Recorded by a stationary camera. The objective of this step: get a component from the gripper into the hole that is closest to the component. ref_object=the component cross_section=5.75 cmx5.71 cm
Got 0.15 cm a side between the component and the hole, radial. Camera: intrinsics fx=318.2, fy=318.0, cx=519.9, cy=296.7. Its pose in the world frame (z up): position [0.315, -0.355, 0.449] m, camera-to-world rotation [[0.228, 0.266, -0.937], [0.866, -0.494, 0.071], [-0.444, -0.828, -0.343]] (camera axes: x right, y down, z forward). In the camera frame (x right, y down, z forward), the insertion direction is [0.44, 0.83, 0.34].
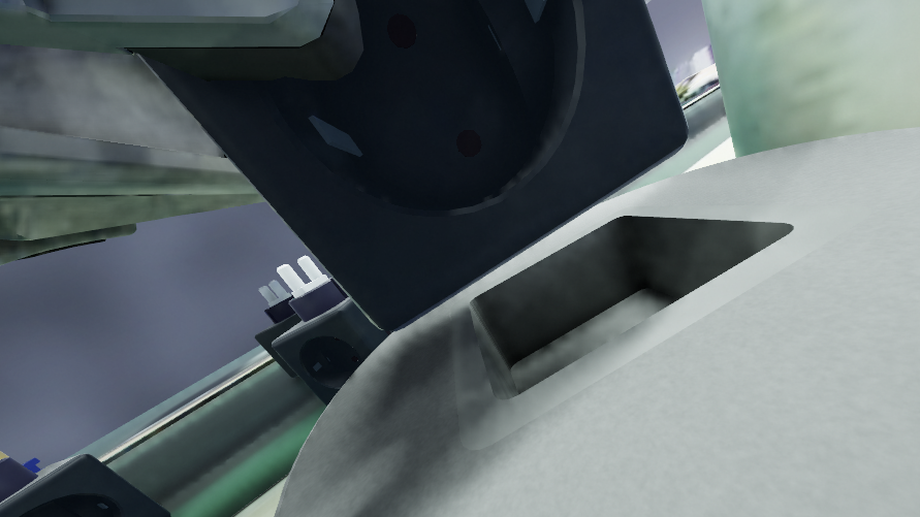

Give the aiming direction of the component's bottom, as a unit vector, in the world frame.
[0.02, 0.08, -1.00]
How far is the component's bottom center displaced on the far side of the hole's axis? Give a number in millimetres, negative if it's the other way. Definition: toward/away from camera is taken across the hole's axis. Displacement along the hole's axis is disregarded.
-1.0
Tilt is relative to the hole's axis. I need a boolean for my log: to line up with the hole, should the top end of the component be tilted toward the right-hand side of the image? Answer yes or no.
yes
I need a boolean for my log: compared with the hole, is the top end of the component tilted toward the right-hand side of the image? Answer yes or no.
no
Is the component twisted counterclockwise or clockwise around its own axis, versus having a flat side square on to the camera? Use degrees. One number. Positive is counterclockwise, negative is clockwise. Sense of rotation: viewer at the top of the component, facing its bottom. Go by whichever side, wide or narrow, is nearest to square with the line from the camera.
4
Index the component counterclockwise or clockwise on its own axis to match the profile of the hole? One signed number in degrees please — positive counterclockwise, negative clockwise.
4
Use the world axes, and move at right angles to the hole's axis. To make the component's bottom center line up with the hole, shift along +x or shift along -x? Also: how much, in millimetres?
+x, 1.2 mm
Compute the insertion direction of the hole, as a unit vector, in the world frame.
[0.00, 0.00, -1.00]
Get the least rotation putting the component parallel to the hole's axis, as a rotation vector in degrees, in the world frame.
[-4, 1, 0]
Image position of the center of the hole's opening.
(581, 275)
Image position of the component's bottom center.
(516, 231)
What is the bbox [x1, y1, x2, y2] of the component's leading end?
[394, 150, 694, 343]
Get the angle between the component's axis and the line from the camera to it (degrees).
81 deg
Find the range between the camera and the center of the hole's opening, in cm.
8.2 cm
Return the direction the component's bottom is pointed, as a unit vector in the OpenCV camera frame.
[0.51, 0.79, 0.33]
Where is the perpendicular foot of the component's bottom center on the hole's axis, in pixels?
(553, 211)
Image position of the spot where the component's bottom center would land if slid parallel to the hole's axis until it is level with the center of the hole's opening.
(547, 293)
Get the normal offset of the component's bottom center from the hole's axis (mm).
9.7 mm
